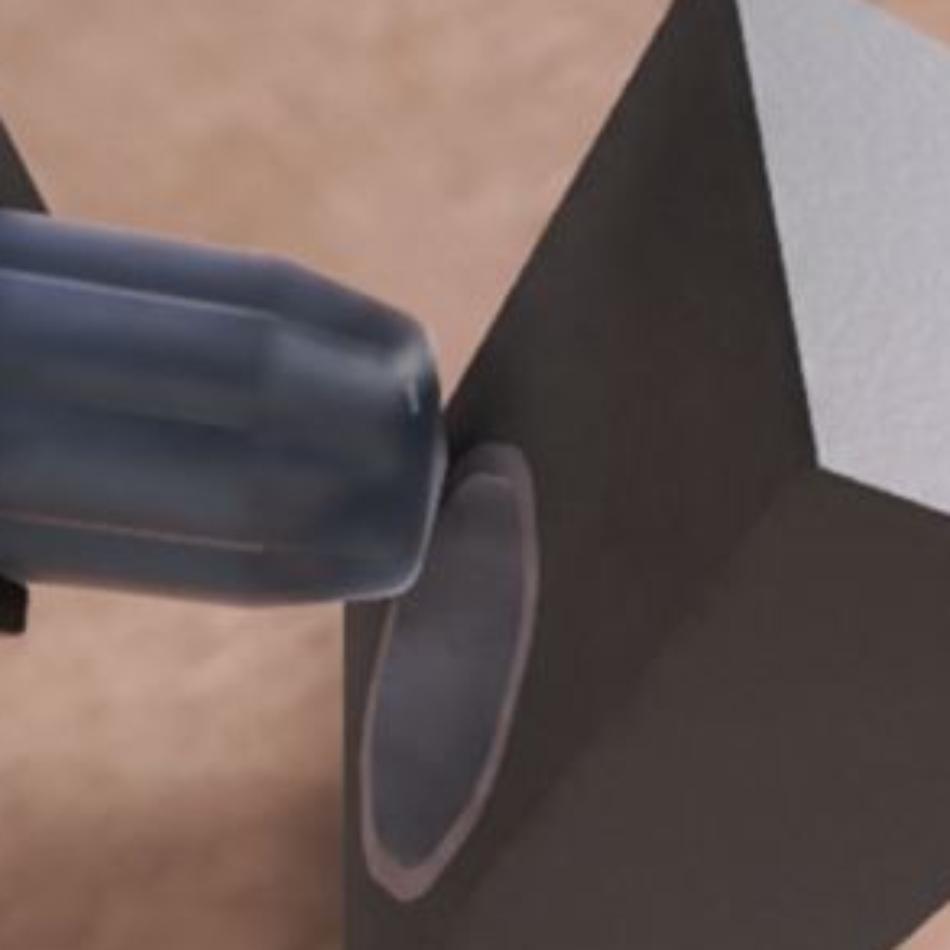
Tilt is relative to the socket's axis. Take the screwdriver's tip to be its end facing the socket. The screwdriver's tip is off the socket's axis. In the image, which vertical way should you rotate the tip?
Down
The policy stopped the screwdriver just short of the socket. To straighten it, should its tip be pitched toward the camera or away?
Its tip should be pitched away from the camera.
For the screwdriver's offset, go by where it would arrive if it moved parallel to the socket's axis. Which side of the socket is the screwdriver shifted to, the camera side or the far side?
The far side, 5.3 mm.
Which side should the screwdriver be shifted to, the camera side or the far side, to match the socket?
The camera side, 5.3 mm.
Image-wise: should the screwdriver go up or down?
Down
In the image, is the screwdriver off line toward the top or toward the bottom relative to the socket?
Toward the top
